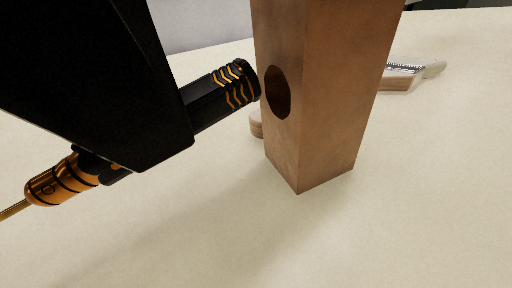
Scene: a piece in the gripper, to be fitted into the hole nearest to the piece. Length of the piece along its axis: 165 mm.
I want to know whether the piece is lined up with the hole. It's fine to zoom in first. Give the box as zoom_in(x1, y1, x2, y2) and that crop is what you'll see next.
zoom_in(160, 0, 310, 150)
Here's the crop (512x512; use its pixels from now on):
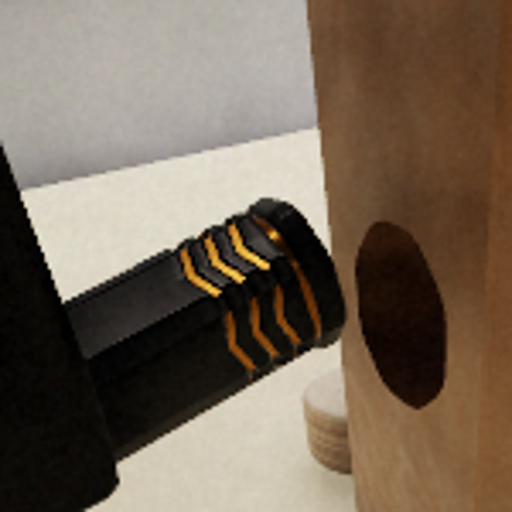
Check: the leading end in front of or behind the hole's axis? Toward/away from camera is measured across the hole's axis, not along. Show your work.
Leading end at (306, 269), hole at (396, 319)
Gap along the axis ≈ 8.7 mm
Pushed straight in, it lands at (366, 255)
Its miss has a component of 15.6 px away from the viewer
Scale that way ≈ 3.35 px/mm
Offset = 15.6 / 3.35 = 4.7 mm
So: behind
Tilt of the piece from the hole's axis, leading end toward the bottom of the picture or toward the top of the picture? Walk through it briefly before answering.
Leading end at (306, 269)
20 mm back along its center line: (170, 344)
If it were straight, that would be at (153, 307)
The difference has a component of 40.7 px toward the bottom of the picture
At about 8.78 px/mm, that's 40.7 / 8.78 = 4.6 mm
Its back end leans asin(4.6 / 20) = 13° that way, so its leading end points toward the top of the picture
So: up
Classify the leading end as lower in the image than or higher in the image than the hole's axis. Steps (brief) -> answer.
Leading end at (306, 269), hole at (396, 319)
Gap along the axis ≈ 8.7 mm
Pushed straight in, it lands at (366, 255)
Its miss has a component of 70.1 px toward the top of the picture
Scale that way ≈ 8.0 px/mm
Offset = 70.1 / 8.0 = 8.8 mm
So: higher
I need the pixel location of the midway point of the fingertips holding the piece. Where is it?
(15, 467)
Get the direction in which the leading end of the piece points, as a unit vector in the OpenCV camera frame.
[0.81, -0.54, 0.23]
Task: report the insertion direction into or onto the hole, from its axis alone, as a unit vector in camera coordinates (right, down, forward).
[0.91, -0.32, 0.27]
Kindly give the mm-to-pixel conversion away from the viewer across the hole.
3.5
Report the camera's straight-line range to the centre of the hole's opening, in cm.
8.2 cm
